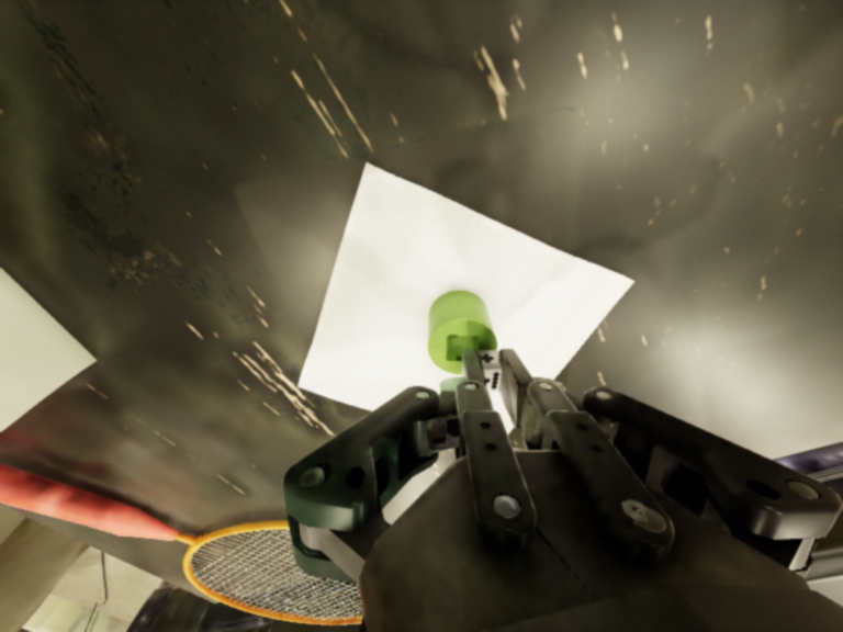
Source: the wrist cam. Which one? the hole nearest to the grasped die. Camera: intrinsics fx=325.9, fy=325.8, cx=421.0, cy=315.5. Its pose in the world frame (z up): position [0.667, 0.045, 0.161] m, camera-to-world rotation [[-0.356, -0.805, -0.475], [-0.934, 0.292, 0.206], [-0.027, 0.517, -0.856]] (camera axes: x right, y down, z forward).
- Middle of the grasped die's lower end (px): (483, 360)
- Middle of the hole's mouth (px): (462, 348)
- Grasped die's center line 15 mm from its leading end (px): (487, 379)
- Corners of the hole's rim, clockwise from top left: (447, 334), (479, 335), (476, 361), (445, 360)
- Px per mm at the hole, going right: 1.9
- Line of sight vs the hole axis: 37 degrees
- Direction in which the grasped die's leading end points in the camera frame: [0.02, -0.51, 0.86]
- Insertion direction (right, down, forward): [0.03, -0.52, 0.86]
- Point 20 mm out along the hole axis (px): (465, 373)
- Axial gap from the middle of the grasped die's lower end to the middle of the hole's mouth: 0.3 cm
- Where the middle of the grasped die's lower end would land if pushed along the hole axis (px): (482, 357)
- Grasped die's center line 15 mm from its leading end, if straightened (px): (487, 379)

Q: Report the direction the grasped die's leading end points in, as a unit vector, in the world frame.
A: [0.00, 0.01, -1.00]

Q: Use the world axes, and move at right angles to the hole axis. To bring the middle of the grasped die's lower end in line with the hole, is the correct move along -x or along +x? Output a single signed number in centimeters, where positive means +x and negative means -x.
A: 1.0

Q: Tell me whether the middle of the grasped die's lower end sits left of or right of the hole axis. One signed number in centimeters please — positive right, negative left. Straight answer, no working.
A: 1.0

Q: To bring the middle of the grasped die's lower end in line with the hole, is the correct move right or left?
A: Left

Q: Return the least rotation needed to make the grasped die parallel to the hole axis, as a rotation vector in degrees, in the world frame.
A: [-1, 0, 0]

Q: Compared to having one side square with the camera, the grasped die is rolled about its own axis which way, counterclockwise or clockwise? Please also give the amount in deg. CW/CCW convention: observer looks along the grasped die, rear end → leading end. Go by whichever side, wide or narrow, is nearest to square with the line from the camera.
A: Clockwise, 17 degrees

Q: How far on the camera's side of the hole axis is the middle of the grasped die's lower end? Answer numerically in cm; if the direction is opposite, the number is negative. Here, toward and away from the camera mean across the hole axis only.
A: -0.8

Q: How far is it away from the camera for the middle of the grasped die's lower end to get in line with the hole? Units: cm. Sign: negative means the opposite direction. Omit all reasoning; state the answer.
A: -0.8

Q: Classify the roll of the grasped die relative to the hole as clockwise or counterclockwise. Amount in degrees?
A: Clockwise, 1 degree
